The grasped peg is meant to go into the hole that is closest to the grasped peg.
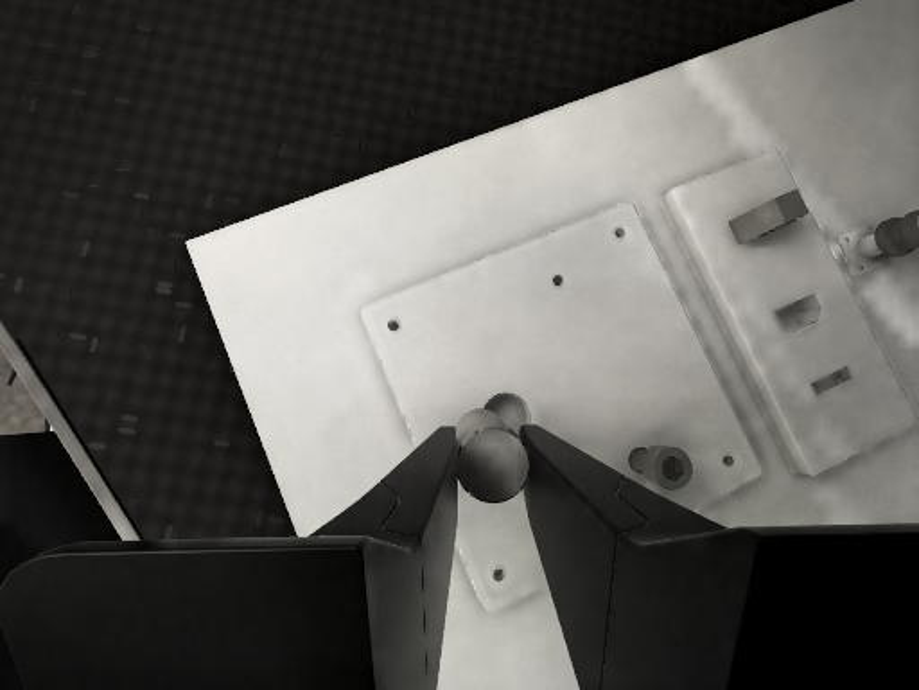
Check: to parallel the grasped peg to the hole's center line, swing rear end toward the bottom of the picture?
no

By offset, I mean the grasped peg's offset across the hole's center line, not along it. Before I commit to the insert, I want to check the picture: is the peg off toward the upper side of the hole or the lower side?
It's off toward the lower side in the picture.
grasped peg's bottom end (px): (480, 433)
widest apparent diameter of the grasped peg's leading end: 50 px
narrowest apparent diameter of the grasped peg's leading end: 49 px
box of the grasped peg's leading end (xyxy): [455, 408, 504, 458]
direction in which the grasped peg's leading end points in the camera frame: [-0.01, 0.06, 1.00]

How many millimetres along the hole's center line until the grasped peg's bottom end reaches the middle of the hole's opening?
Hard to tell from nearly end-on: probably 6 to 22 mm. A side view would settle it.
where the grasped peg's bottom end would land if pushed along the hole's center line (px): (477, 431)
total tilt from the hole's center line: 5 degrees
